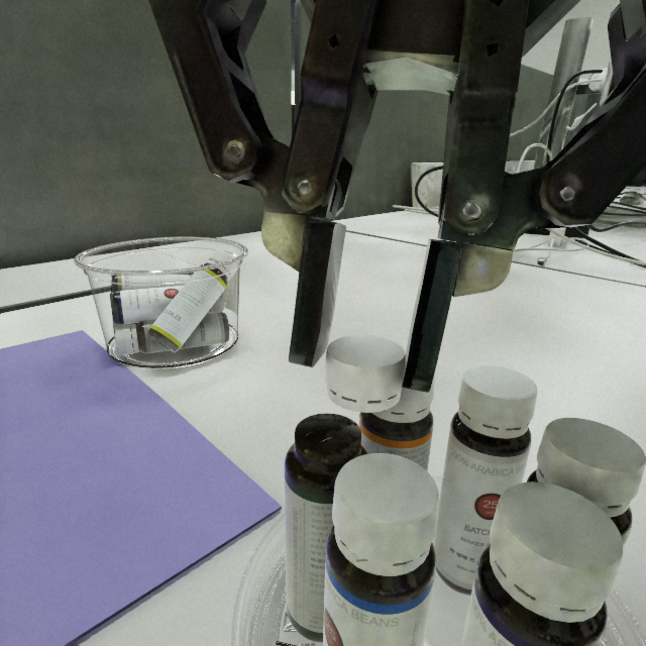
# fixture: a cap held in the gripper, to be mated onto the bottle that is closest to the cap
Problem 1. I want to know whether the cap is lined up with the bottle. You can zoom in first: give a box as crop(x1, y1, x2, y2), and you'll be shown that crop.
crop(230, 310, 430, 510)
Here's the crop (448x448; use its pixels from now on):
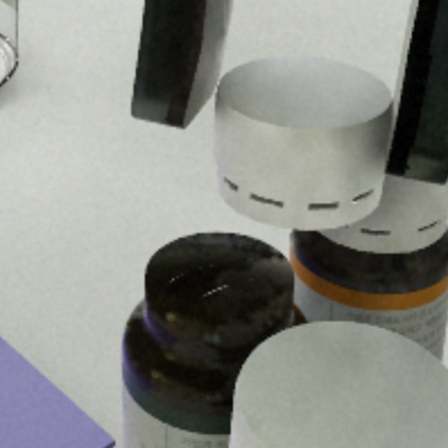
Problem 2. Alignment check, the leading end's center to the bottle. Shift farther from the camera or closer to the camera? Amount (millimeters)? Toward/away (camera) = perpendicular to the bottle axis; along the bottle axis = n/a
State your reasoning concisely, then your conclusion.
Leading end at (298, 185), bottle at (219, 273)
Gap along the axis ≈ 8.0 mm
Pushed straight on, it lands at (295, 239)
Its miss has a component of 38.2 px farther from the camera
Scale that way ≈ 4.63 px/mm
Offset = 38.2 / 4.63 = 8.3 mm
Answer: closer, 8.3 mm
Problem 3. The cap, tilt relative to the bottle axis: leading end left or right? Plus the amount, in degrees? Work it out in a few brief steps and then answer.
Leading end at (298, 185)
10 mm back along its center line: (302, 114)
If it were straight, that would be at (303, 114)
The difference has a component of 0.3 px left
At about 8.22 px/mm, that's 0.3 / 8.22 = 0.0 mm
Its upper end leans asin(0.0 / 10) = 0° that way
Answer: 0 degrees
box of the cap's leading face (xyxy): [217, 147, 381, 231]
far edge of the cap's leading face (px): (297, 146)
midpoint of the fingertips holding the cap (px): (298, 131)
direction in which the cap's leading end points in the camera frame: [-0.02, 0.93, 0.36]
